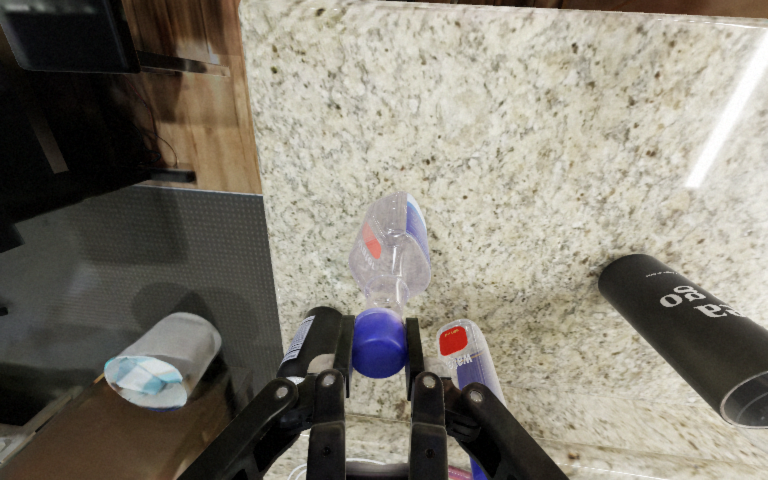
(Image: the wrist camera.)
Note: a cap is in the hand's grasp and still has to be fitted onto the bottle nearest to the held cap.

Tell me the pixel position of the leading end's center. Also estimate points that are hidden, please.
(378, 328)

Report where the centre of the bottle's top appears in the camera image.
(384, 311)

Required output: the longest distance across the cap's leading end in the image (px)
53

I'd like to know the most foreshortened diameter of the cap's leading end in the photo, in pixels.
41

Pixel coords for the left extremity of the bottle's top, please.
(365, 308)

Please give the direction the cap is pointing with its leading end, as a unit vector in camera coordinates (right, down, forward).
[0.00, -0.42, 0.91]

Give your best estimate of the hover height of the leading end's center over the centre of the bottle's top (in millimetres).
24

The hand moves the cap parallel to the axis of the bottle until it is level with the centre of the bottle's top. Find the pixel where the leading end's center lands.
(382, 302)

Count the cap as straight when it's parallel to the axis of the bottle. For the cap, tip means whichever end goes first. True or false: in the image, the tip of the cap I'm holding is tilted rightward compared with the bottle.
False

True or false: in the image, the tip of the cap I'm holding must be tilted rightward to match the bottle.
True

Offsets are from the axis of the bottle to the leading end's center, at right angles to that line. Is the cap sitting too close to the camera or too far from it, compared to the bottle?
Too close

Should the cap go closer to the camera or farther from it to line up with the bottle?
Farther

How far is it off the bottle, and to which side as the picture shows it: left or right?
2 mm to the left

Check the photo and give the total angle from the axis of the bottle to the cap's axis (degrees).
5
